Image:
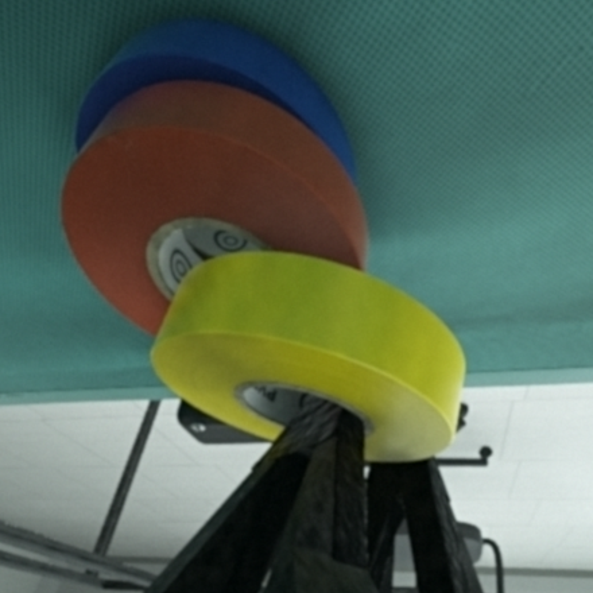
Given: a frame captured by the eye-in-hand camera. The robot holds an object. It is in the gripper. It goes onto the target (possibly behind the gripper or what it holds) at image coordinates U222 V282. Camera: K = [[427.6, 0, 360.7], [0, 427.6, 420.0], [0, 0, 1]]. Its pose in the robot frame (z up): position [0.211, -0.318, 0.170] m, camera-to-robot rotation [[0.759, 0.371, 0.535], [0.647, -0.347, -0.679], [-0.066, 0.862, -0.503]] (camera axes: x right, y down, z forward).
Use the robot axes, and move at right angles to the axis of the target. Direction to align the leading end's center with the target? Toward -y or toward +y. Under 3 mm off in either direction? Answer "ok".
-y
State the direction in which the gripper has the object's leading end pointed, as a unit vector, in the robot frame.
[0.00, 0.24, -0.97]
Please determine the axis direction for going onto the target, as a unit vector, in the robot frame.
[0.00, 0.00, -1.00]
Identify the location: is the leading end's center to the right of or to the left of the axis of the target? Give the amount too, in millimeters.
29.5 mm right
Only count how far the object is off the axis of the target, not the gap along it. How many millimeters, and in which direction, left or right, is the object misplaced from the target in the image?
29.5 mm, right
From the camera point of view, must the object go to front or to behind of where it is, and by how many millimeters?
To front, 3.1 mm
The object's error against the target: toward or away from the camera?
Away
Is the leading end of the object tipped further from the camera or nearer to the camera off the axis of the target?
Nearer
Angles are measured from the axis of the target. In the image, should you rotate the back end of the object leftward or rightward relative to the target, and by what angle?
Rightward, 4.9°
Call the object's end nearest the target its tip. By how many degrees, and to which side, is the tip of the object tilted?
4.9° to the right
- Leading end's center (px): (322, 351)
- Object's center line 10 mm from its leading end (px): (313, 384)
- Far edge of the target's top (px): (216, 363)
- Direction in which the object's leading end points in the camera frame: [0.22, -0.92, 0.32]
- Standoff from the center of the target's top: 11.4 mm
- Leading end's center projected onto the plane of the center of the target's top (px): (327, 320)
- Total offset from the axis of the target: 29.7 mm
